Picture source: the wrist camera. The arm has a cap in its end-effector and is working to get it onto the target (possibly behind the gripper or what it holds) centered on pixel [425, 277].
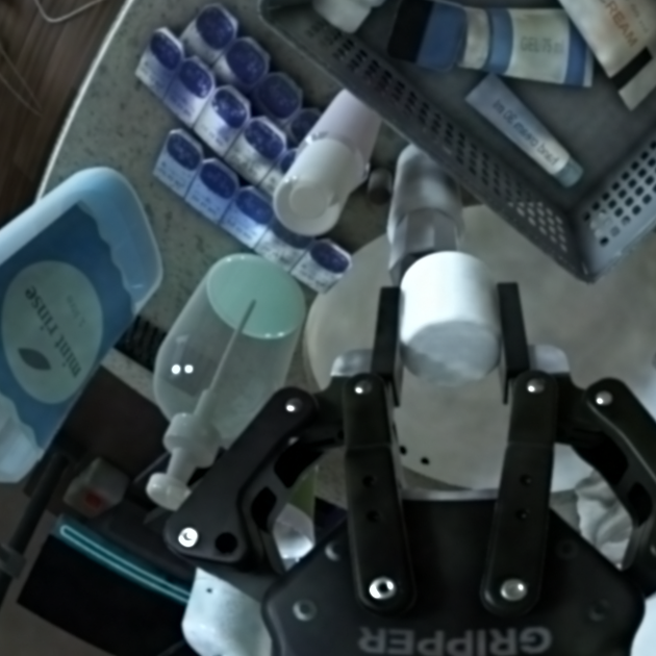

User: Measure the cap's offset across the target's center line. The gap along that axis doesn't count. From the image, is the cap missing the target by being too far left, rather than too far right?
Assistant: No
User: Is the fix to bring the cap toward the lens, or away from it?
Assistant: Away from the lens, 3.3 mm.
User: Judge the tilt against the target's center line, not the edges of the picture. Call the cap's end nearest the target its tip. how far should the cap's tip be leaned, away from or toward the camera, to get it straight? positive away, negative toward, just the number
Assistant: +2.6°
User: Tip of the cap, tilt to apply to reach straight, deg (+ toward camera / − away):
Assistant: -2.6°
